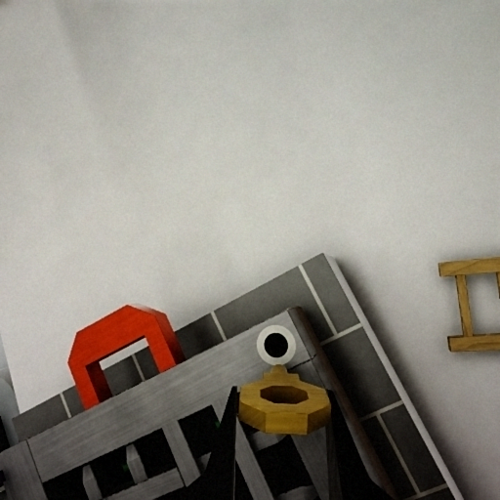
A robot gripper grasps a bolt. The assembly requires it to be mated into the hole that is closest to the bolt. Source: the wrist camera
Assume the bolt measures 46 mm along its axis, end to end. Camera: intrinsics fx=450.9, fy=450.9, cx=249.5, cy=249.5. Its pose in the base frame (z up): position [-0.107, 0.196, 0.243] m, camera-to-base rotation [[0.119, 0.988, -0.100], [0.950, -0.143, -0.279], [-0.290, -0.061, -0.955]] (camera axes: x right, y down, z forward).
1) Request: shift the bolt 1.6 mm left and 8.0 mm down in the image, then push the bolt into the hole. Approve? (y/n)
No. That move goes the wrong way. Swing the bolt's rear end 16° left and 7° up in the image, pivoting on its leading end. Move the bolt 1.6 mm left and 8.0 mm up in the image. Then guide it straight in.
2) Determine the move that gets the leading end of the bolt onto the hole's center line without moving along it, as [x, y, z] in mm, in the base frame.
[-8.2, -0.6, 0.0]
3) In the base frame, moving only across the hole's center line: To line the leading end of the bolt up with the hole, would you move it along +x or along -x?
-x
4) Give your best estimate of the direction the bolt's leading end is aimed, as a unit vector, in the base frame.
[-0.15, -0.26, -0.95]
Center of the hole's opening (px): (276, 345)
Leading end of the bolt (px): (278, 368)
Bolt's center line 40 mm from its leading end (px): (285, 415)
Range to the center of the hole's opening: 17.3 cm
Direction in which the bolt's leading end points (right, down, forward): [0.01, -0.06, 1.00]
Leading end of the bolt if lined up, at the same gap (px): (273, 346)
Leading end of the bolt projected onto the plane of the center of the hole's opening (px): (280, 367)
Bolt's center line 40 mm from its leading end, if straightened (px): (245, 395)
